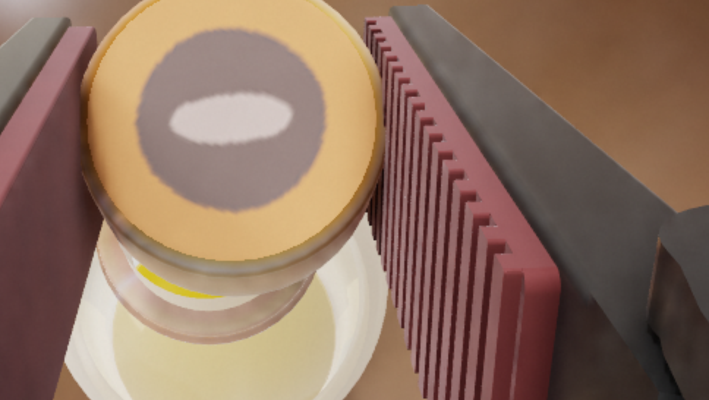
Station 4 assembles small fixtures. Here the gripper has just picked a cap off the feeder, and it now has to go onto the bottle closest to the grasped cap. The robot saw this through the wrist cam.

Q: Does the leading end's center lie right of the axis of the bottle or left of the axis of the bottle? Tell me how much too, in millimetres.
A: 3.8 mm right
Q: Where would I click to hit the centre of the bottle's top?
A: (208, 223)
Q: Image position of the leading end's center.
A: (233, 155)
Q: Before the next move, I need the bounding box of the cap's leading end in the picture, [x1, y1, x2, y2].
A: [91, 19, 376, 296]
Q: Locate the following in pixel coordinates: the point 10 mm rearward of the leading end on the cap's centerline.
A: (231, 129)
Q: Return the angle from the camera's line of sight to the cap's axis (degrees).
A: 16
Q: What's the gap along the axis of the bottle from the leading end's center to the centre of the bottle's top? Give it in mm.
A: Hard to tell from nearly end-on: roughly 25 to 41 mm. A look from the side would settle it.
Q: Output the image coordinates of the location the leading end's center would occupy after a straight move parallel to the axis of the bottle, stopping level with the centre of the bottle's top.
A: (234, 224)
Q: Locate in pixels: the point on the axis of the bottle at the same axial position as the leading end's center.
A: (199, 153)
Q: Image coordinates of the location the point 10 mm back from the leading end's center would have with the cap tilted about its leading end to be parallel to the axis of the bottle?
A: (232, 128)
